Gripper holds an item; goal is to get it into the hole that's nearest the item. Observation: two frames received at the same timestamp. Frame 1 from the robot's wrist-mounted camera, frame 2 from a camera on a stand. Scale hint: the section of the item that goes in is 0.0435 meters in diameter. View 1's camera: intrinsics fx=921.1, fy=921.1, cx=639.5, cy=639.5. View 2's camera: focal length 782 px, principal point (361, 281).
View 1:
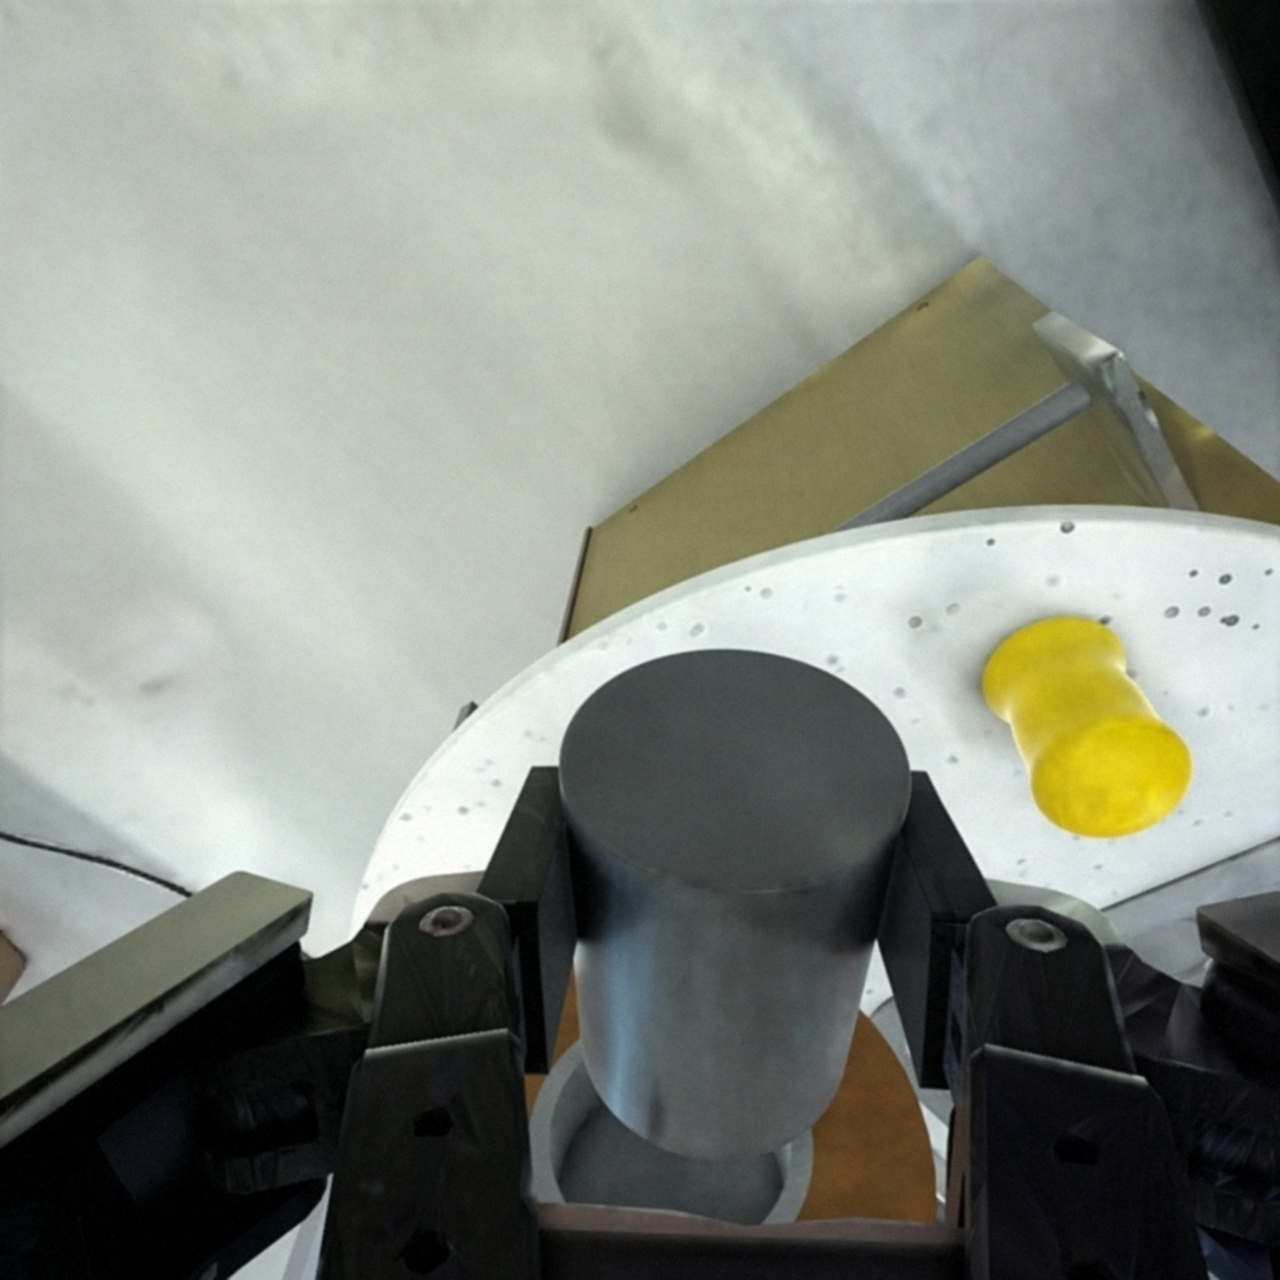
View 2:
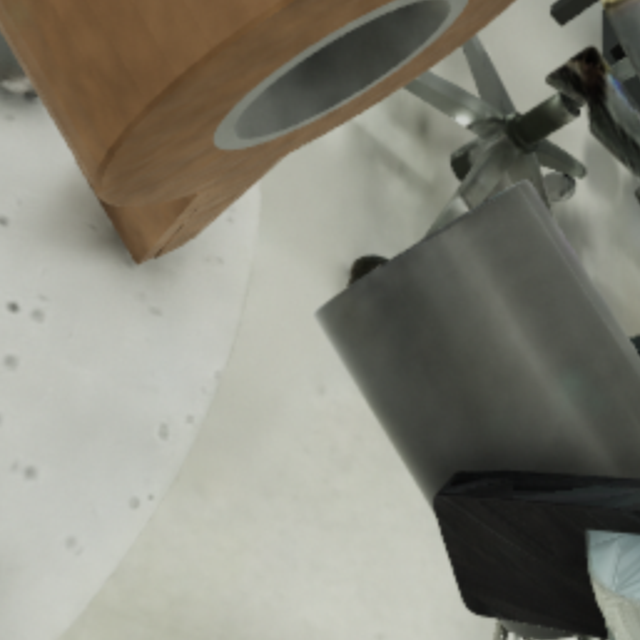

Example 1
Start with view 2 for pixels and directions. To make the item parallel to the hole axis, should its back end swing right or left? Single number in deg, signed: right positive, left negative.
-1.8

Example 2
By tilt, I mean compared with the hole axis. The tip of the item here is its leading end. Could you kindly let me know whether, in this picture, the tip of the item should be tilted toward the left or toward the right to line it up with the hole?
The tip should be tilted toward the right.

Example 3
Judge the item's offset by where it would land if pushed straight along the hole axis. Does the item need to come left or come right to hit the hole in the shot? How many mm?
Right, 3.7 mm

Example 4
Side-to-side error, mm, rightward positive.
-3.7 mm

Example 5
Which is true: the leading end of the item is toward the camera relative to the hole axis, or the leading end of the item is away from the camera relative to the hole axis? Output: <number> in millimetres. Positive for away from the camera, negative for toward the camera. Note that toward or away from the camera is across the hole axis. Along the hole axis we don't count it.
-6.2

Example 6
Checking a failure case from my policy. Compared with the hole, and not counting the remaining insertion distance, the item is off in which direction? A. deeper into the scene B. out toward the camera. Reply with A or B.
B

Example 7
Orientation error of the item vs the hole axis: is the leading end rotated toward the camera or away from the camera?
away

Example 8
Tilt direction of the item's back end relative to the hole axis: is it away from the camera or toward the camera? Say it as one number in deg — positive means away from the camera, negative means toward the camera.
-2.7

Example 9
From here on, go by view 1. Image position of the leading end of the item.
(712, 1025)

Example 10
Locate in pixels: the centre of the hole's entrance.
(669, 1130)

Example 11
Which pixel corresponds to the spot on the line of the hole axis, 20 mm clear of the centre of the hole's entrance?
(668, 1068)

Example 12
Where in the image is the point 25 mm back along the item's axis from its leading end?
(718, 931)

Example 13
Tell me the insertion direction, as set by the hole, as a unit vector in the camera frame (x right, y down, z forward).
[0.02, 0.84, 0.55]

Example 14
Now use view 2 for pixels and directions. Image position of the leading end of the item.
(418, 246)

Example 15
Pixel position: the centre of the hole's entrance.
(342, 73)

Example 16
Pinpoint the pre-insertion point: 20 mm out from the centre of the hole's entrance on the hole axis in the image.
(398, 170)

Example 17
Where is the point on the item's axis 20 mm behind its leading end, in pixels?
(479, 345)

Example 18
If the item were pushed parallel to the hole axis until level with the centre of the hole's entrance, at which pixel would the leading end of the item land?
(320, 77)

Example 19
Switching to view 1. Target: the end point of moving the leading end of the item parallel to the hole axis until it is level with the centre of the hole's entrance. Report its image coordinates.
(708, 1136)

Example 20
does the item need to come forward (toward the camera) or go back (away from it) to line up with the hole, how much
back, 0.7 mm

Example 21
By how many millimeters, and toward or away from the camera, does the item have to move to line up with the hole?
0.7 mm away from the camera.

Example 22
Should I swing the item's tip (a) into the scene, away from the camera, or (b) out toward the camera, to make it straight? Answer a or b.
b

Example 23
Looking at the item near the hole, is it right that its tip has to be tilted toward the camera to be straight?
Yes
